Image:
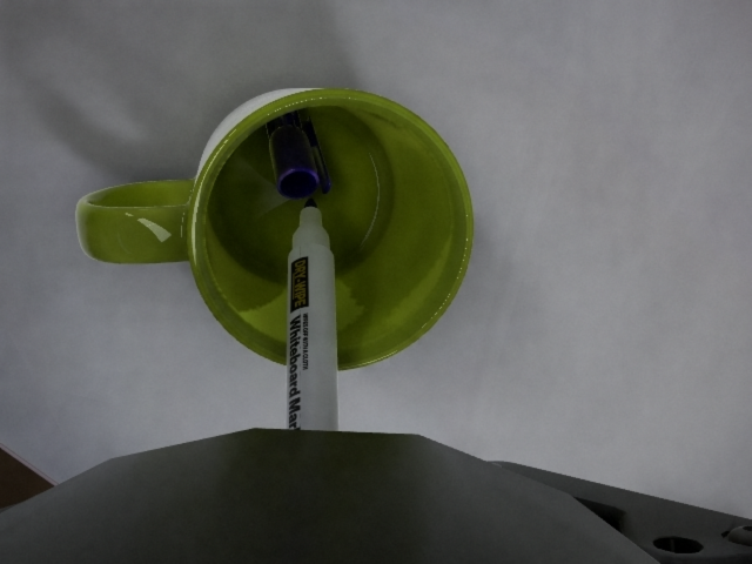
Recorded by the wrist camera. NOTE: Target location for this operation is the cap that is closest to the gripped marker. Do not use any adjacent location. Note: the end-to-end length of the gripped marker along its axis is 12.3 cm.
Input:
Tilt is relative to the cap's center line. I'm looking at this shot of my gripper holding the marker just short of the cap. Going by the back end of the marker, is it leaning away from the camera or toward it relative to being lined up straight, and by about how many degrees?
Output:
Toward the camera, 3.7°
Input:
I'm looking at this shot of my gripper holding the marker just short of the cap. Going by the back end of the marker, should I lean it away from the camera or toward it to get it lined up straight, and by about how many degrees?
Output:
Away from the camera, 3.7°
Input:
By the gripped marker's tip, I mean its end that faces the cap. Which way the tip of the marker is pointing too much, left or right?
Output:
It points too much to the right.
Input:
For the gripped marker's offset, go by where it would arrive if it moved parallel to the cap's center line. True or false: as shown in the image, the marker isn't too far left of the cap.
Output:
True
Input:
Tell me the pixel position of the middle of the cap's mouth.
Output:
(298, 184)
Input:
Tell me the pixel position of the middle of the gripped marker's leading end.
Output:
(310, 199)
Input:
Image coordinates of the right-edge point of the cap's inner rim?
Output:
(316, 180)
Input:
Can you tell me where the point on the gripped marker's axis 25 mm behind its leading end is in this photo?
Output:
(311, 251)
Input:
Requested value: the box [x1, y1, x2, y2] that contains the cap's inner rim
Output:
[280, 171, 316, 197]
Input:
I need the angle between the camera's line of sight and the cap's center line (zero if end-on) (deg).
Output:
44.9
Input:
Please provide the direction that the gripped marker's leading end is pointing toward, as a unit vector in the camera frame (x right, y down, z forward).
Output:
[-0.07, -0.77, 0.64]
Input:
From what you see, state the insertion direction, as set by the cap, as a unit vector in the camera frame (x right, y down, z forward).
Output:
[-0.23, -0.78, 0.59]
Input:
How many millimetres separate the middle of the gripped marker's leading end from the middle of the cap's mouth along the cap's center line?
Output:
8 mm
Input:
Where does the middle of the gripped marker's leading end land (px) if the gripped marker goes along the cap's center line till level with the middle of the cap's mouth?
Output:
(306, 183)
